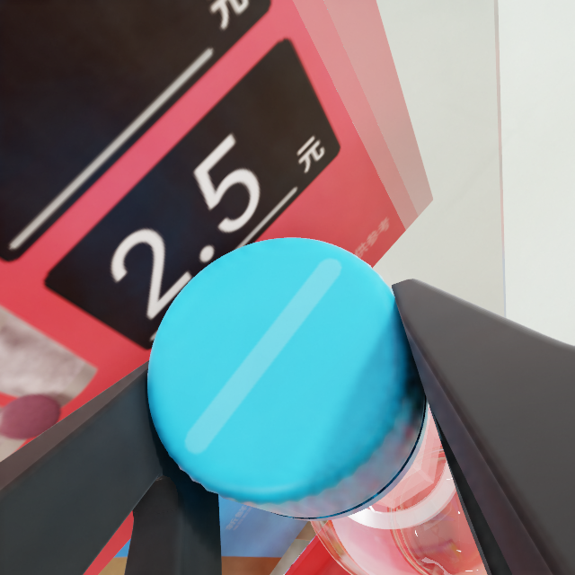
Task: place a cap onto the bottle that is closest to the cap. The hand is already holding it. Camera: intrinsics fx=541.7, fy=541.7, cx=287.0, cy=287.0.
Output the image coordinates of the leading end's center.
[315, 401]

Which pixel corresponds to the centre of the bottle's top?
[363, 427]

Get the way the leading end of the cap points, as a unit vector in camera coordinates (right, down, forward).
[0.29, 0.43, 0.85]

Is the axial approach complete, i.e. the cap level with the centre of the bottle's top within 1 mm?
No

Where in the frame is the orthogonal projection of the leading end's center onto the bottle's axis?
[313, 380]

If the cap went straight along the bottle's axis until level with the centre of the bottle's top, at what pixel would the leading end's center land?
[365, 444]

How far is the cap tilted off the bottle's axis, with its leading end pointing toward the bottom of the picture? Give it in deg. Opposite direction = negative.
-1.1

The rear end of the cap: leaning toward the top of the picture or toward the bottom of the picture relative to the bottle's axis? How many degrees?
Down, 1.1°

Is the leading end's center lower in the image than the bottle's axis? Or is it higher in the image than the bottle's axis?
Lower

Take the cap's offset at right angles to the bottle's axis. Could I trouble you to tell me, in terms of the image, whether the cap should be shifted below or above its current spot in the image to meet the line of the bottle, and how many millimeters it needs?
Above, 3.0 mm

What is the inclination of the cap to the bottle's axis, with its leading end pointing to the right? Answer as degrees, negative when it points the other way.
-3.6

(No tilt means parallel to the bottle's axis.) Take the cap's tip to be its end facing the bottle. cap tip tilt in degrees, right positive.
-3.6

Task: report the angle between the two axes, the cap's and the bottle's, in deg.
3.8°
